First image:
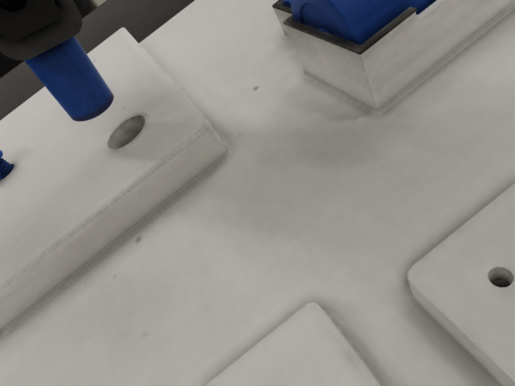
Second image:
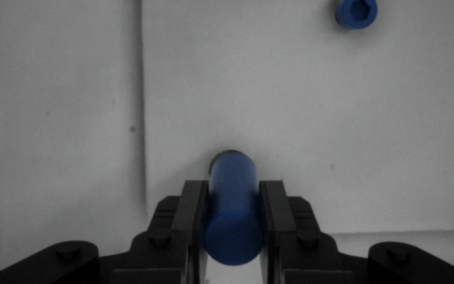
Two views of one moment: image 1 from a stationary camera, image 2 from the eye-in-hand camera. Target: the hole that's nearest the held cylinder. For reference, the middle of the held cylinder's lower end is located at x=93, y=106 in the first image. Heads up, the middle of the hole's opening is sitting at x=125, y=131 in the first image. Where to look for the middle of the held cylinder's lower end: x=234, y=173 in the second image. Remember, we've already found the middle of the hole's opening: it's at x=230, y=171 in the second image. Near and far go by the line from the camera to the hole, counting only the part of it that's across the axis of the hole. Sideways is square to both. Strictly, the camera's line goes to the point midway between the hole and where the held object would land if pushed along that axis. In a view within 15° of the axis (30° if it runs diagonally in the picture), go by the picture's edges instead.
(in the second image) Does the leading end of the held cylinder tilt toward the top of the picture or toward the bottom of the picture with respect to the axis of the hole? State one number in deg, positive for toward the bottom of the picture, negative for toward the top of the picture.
-9
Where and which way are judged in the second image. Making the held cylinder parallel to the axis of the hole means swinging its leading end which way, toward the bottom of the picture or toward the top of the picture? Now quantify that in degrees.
Down, 9°
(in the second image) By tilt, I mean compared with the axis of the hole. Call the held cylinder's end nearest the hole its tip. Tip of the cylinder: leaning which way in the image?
Right
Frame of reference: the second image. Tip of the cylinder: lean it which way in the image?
Left
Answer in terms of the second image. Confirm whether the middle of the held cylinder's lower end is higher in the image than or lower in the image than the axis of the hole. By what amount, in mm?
Higher, 2.0 mm
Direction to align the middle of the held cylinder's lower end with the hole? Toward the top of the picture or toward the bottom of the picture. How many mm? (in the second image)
Down, 2.0 mm
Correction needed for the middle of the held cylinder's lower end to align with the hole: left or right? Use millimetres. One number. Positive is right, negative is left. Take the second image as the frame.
0.1
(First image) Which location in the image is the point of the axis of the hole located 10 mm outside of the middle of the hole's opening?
x=106, y=111
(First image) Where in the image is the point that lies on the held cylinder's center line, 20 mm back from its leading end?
x=54, y=53
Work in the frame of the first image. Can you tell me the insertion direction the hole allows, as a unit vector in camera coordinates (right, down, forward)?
[0.44, 0.58, 0.69]
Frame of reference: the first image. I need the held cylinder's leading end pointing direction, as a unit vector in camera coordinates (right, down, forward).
[0.26, 0.62, 0.74]
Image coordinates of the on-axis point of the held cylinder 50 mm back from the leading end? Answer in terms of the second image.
x=233, y=238
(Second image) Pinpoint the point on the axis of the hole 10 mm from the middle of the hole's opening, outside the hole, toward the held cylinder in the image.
x=233, y=176
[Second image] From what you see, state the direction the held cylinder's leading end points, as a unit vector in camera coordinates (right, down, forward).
[0.01, -0.28, 0.96]
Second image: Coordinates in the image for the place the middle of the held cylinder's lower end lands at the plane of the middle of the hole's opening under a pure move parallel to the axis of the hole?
x=230, y=166
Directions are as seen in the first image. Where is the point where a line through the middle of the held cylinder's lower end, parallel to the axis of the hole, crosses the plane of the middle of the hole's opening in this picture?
x=121, y=135
